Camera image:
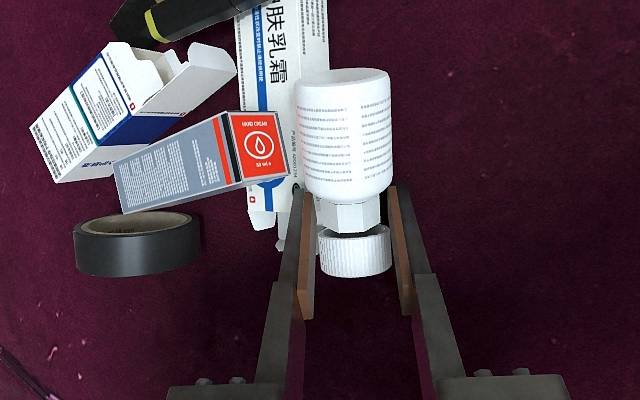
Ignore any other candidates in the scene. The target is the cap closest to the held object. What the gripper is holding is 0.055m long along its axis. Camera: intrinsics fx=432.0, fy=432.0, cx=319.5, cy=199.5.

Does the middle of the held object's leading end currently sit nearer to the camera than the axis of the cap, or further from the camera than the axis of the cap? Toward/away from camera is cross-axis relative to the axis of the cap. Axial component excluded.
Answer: nearer

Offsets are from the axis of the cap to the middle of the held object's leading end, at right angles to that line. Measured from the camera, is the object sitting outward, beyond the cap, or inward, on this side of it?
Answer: Inward

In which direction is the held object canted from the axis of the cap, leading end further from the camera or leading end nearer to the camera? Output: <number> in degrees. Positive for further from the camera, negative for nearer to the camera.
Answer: 17.1

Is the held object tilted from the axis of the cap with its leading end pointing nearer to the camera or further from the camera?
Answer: further

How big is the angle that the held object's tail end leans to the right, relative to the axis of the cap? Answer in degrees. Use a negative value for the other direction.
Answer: 0.2

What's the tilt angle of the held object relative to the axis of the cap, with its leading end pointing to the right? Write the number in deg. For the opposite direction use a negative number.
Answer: -0.2

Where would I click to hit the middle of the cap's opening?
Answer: (353, 230)

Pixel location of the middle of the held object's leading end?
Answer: (351, 218)

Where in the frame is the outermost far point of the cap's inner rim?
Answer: (353, 224)

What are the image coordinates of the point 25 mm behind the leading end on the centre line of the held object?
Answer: (346, 159)

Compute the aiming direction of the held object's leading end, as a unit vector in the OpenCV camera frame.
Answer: [0.10, 0.90, 0.42]

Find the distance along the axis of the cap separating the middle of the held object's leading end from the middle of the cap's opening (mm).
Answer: 6 mm

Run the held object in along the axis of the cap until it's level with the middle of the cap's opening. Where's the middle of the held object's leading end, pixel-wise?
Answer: (352, 232)

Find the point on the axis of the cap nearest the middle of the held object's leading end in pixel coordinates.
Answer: (352, 216)

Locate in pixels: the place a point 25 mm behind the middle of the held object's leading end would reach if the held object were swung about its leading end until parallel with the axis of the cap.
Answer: (346, 155)
